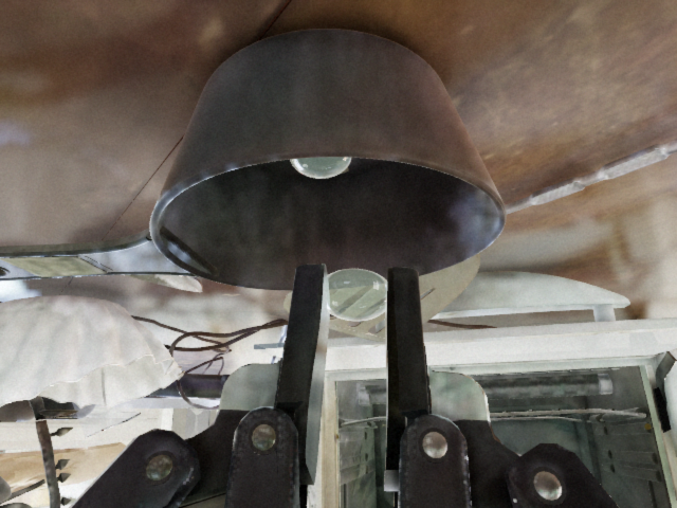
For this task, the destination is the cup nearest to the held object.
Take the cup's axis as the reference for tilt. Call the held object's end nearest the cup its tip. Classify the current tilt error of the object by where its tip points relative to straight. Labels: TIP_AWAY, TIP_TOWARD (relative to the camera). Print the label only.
TIP_AWAY
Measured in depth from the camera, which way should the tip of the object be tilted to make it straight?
Toward the camera
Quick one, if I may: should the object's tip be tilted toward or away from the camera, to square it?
Toward
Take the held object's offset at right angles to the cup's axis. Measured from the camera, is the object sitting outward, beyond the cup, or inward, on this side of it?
Outward
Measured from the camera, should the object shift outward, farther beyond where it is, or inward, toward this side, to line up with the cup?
Inward
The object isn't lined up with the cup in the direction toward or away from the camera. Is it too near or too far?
Too far
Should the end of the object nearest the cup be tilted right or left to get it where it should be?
left
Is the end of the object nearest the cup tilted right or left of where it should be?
right
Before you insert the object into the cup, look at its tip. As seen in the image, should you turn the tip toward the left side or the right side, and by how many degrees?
The left side, 5 degrees
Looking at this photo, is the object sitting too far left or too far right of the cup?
It's sitting too far right.
